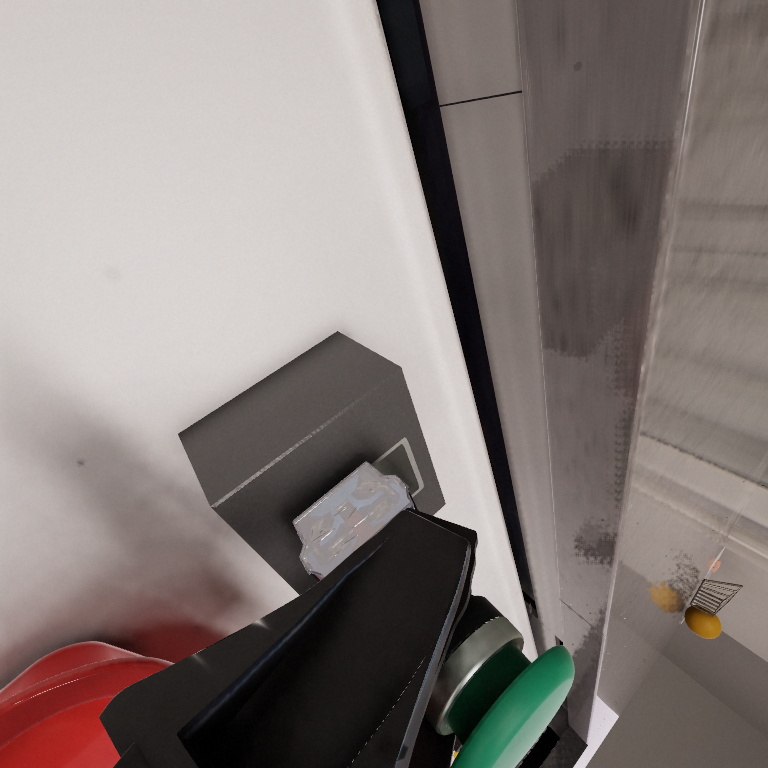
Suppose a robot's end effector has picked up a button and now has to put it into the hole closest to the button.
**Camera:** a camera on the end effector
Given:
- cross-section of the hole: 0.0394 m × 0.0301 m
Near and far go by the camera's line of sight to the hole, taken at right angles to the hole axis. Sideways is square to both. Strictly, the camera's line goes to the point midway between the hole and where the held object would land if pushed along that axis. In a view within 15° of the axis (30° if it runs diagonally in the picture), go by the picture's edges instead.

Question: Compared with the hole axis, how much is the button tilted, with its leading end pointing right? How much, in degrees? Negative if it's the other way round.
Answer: 1
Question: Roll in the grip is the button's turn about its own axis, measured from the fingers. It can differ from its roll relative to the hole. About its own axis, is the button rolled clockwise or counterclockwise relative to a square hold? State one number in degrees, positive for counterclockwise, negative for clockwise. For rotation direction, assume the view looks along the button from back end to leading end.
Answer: 6
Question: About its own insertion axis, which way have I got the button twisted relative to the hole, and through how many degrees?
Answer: Counterclockwise, through 2 degrees.
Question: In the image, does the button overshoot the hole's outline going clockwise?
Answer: No.
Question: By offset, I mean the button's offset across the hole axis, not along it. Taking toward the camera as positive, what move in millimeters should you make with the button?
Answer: -15.0 mm
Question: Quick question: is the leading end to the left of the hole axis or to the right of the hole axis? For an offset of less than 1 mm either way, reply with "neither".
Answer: left
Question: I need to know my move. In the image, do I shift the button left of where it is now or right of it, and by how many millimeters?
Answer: Right of it, 10.6 mm
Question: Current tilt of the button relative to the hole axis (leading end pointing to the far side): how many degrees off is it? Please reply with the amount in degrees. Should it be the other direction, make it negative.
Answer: 0
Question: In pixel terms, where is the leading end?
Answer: (345, 511)
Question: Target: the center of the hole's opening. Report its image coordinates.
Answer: (374, 498)
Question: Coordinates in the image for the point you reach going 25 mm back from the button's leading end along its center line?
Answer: (388, 564)
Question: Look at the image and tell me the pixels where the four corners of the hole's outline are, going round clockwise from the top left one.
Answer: (317, 511), (402, 442), (420, 487), (346, 552)
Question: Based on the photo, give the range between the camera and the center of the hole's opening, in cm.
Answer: 15.9 cm
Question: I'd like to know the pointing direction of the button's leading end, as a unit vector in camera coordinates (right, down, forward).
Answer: [-0.57, -0.39, 0.72]
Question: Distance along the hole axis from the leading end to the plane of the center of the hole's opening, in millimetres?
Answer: 6.7 mm
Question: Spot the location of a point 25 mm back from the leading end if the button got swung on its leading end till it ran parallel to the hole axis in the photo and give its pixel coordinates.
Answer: (389, 563)
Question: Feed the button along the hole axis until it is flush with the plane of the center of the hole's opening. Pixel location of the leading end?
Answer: (336, 500)
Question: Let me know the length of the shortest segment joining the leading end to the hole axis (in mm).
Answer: 18.4
